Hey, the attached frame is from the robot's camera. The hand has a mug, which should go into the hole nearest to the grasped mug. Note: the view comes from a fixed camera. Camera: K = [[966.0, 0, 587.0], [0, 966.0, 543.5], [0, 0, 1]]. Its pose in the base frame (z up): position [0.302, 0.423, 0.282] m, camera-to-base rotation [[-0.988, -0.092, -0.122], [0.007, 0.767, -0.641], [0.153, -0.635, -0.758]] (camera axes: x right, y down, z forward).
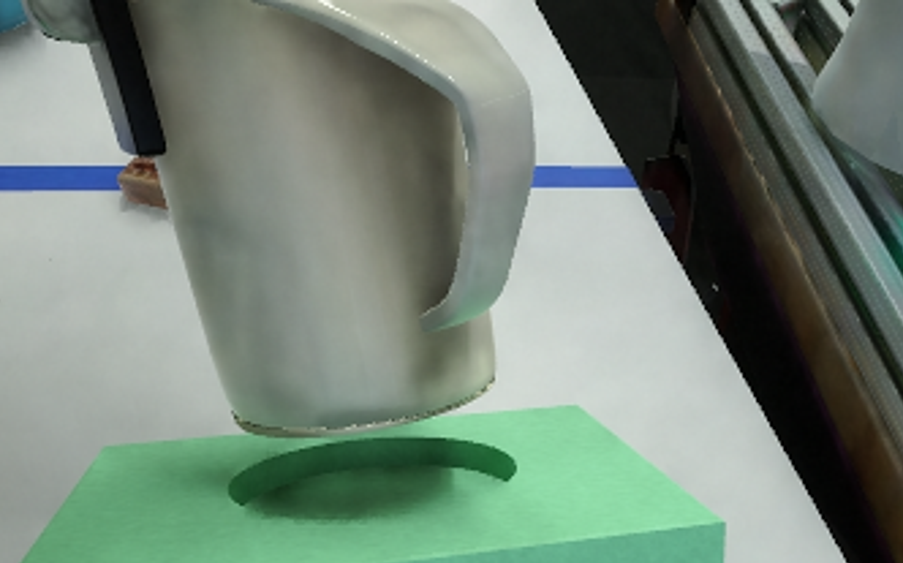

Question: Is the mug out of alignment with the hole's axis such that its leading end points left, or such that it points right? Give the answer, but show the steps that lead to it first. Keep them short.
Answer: Leading end at [368, 395]
50 mm back along its center line: [331, 219]
If it were straight, that would be at [348, 217]
The difference has a component of 17.9 px left
At about 3.73 px/mm, that's 17.9 / 3.73 = 4.8 mm
Its back end leans asin(4.8 / 50) = 6° that way, so its leading end points right
Answer: Right
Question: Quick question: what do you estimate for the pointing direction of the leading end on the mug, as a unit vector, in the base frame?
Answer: [-0.24, 0.43, -0.87]
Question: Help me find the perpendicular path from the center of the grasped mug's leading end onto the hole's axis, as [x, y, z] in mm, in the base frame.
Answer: [-1.0, 6.6, 3.9]
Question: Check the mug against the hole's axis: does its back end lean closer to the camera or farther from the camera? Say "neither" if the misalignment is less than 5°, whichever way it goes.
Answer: neither
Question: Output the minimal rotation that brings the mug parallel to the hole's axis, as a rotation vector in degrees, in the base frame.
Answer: [3, -4, -3]
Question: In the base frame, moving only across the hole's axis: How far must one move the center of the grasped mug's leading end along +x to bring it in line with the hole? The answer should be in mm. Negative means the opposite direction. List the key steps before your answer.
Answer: Move right ≈ -0.1 mm, along [-0.98, -0.21, 0.06]
Move farther from the camera ≈ -7.7 mm, along [0.15, -0.85, -0.51]
x: -0.1 × -0.98 + -7.7 × 0.15 = -1.1 mm
Answer: -1.1
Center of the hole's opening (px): [376, 472]
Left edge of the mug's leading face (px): [235, 417]
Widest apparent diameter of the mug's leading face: 262 px
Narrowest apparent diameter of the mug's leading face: 65 px
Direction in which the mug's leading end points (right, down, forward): [0.11, 0.90, 0.42]
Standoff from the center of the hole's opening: 21.3 mm
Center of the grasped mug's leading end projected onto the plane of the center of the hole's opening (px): [375, 465]
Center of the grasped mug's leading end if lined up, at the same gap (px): [368, 401]
